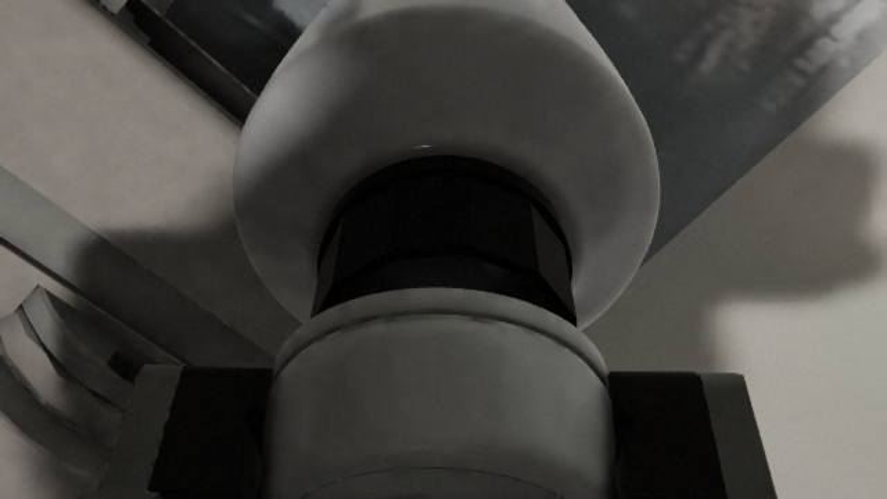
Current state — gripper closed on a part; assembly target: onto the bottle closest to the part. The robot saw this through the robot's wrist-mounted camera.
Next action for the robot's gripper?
Swing the part's tail end 13° nearer to the camera, pivoting on its leading end. Then guide it straight on.
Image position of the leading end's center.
(440, 387)
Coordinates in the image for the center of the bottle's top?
(443, 354)
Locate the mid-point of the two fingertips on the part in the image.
(441, 388)
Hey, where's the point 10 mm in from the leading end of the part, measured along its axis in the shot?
(438, 462)
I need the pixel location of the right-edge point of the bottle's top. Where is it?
(580, 356)
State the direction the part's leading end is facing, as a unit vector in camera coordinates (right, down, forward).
[0.02, -0.76, 0.65]
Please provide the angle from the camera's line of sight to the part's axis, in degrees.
58
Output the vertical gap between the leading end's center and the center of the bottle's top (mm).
5.7
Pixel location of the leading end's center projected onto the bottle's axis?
(443, 386)
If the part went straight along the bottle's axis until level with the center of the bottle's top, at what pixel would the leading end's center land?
(441, 354)
